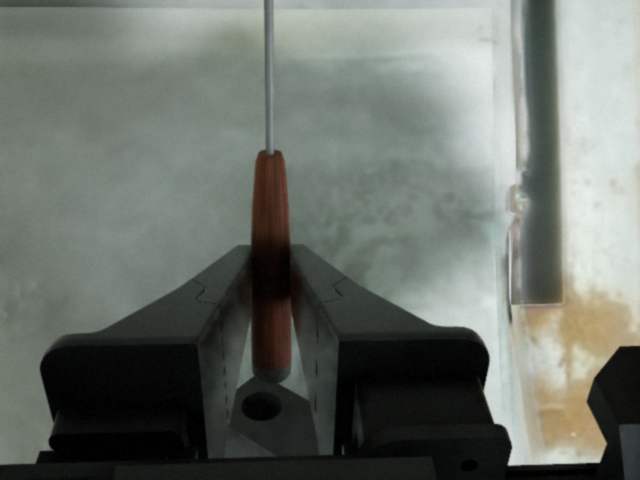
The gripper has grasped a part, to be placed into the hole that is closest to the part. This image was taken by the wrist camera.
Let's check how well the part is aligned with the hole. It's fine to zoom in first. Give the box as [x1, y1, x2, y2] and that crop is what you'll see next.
[130, 220, 390, 480]
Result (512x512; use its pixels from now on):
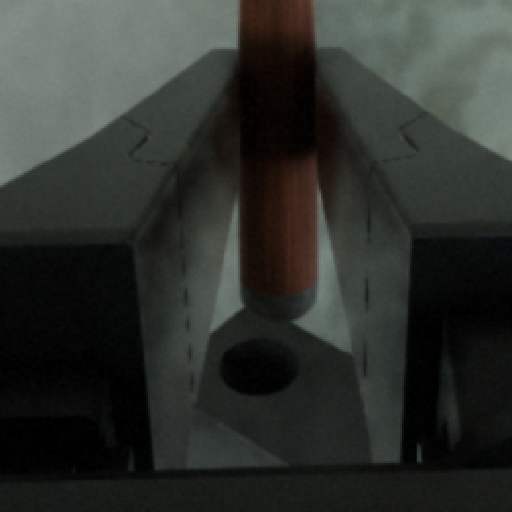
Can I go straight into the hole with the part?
Not yet. Swing the part's rear end 3° toward the camera, pivoting on its leading end. Move the part 3.2 mm left. Then push it straight in.
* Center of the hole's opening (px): (259, 366)
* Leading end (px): (279, 304)
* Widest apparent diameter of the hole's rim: 82 px
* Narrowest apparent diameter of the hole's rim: 57 px
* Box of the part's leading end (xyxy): [242, 281, 316, 327]
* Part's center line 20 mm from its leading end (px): (278, 193)
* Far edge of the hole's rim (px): (259, 338)
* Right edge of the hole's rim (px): (300, 364)
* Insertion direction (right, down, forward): [-0.02, 0.87, 0.50]
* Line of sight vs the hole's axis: 47°
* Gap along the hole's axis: 12.4 mm
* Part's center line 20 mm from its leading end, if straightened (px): (278, 197)
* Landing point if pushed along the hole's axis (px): (280, 365)
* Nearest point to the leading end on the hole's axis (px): (258, 305)
